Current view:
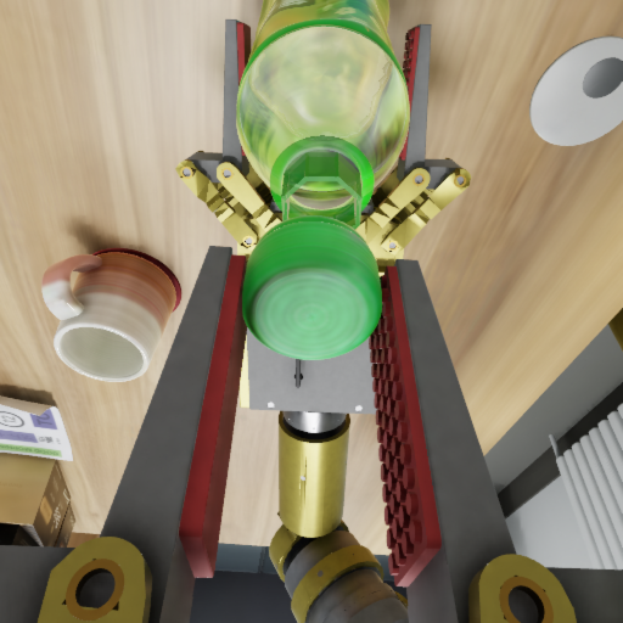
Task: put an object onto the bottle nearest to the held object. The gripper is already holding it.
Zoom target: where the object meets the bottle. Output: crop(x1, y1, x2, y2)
crop(110, 50, 480, 420)
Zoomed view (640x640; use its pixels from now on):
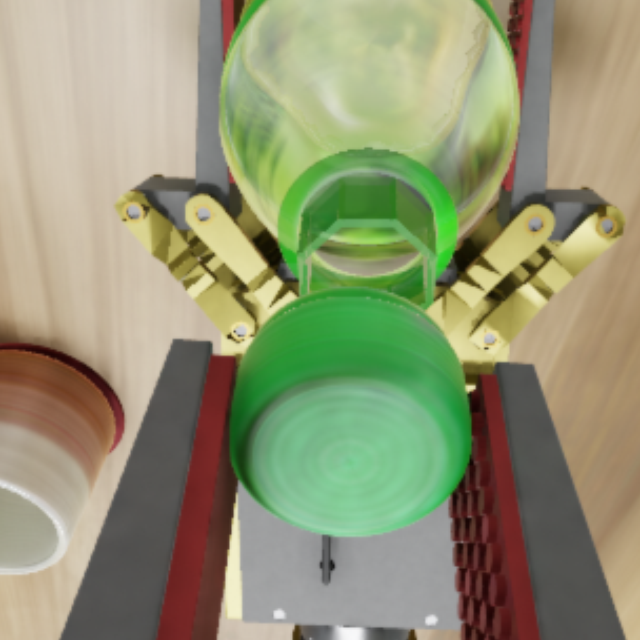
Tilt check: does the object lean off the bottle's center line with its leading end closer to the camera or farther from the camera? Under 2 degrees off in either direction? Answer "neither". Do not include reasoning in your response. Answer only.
farther
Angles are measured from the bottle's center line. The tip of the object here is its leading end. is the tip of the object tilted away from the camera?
yes
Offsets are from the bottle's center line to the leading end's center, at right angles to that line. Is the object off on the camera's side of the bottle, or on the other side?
the camera's side
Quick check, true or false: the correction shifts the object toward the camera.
False
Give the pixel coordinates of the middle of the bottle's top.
x=366, y=280
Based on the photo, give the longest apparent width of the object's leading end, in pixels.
209 px
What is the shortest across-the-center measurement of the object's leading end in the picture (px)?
170 px
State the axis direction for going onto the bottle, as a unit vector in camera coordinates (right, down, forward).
[0.02, -0.73, 0.69]
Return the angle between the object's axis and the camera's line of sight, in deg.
36 degrees
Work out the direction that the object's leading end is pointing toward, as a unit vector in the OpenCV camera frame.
[0.01, -0.66, 0.75]
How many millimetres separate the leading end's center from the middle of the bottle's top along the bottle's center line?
32.5 mm
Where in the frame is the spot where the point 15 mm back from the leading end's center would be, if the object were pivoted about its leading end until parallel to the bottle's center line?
x=348, y=459
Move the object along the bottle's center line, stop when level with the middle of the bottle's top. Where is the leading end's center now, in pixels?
x=354, y=242
